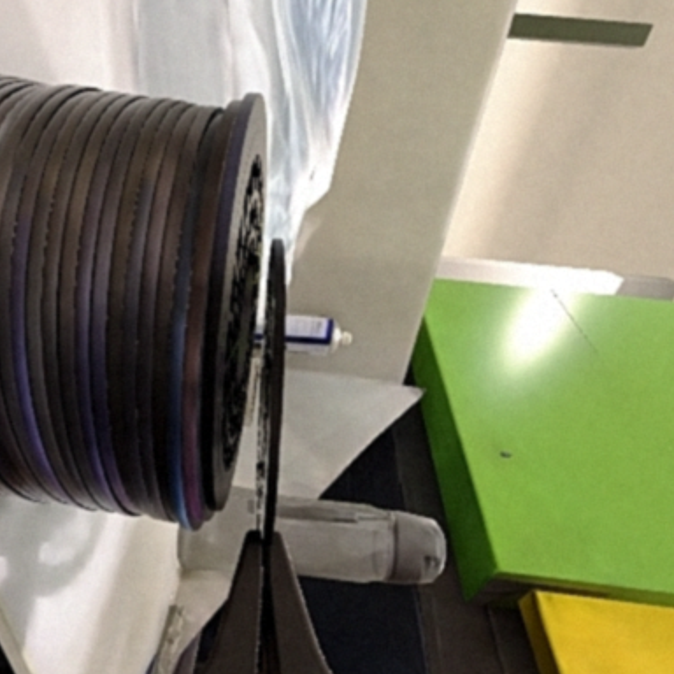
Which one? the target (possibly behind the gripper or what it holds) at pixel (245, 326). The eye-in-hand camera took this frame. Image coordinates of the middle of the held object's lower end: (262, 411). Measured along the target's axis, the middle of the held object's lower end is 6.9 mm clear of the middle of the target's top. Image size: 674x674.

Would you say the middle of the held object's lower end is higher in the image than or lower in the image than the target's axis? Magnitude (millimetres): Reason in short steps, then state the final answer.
Leading end at (262, 411), target at (245, 326)
Gap along the axis ≈ 6.9 mm
Pushed straight on, it lands at (240, 409)
Its miss has a component of 82.0 px toward the bottom of the picture
Scale that way ≈ 3.44 px/mm
Offset = 82.0 / 3.44 = 23.8 mm
Answer: Lower, 23.8 mm
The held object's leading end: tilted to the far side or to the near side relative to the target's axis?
Near side
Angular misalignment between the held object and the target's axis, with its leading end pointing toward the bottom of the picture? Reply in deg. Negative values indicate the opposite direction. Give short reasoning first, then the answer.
Leading end at (262, 411)
10 mm back along its center line: (294, 413)
If it were straight, that would be at (293, 415)
The difference has a component of 2.1 px toward the top of the picture
At about 3.17 px/mm, that's 2.1 / 3.17 = 0.7 mm
Its tail end leans asin(0.7 / 10) = 4° that way, so its leading end points toward the bottom of the picture
Answer: 4
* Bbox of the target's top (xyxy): [213, 93, 267, 511]
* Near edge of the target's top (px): (223, 292)
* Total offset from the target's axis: 29.1 mm
